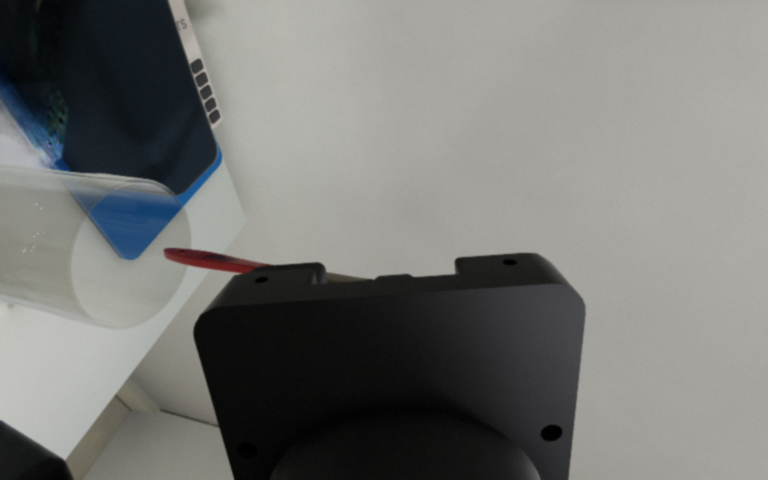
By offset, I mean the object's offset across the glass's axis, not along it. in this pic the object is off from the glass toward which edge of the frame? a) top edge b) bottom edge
a
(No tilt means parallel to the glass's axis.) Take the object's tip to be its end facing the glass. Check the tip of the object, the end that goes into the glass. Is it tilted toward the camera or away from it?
Away from it
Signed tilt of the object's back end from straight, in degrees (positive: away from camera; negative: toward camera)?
-14°
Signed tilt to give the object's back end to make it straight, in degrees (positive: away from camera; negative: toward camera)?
+14°
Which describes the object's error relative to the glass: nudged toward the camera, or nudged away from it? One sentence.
It's nudged away from the camera.
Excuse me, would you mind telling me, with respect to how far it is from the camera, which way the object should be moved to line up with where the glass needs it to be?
Nearer the camera
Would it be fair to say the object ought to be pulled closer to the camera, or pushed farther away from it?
pulled
